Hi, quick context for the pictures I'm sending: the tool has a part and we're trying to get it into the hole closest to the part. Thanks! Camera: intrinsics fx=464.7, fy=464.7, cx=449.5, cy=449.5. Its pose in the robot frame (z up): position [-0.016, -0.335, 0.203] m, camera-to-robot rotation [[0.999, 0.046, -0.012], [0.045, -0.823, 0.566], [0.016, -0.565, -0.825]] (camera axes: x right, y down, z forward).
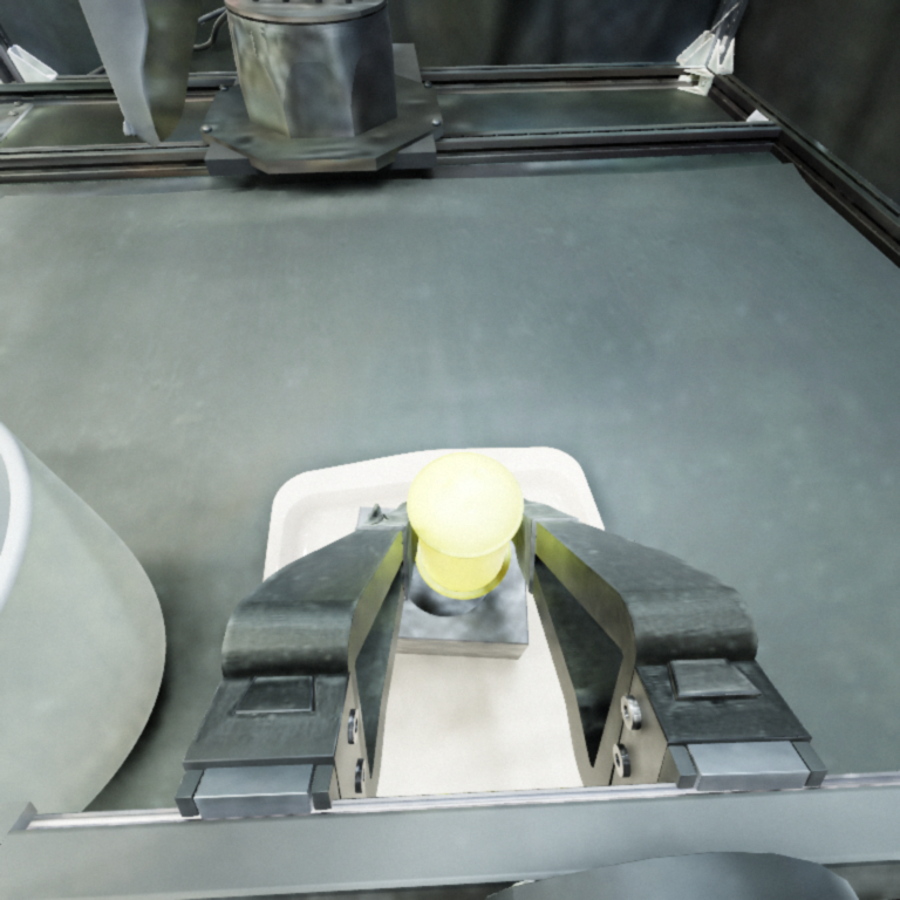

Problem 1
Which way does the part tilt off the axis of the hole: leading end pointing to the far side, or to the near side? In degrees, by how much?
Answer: far side, 2°
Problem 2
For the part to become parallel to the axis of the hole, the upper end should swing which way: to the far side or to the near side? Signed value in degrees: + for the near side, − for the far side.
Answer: -2
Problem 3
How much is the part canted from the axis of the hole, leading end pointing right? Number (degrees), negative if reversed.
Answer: 1
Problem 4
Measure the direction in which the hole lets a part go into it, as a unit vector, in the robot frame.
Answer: [0.00, 0.00, -1.00]
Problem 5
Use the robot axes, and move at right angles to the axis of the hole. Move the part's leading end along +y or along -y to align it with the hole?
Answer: -y
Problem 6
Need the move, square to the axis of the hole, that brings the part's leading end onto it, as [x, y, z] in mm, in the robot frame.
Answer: [-5.7, -1.8, 0.0]
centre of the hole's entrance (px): (446, 569)
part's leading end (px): (462, 551)
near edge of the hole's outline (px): (442, 616)
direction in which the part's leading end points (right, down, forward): [0.00, 0.53, 0.85]
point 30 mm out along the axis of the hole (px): (447, 537)
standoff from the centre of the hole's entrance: 14.2 mm
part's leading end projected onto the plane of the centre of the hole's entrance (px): (461, 565)
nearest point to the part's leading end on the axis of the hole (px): (446, 555)
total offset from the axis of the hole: 5.9 mm
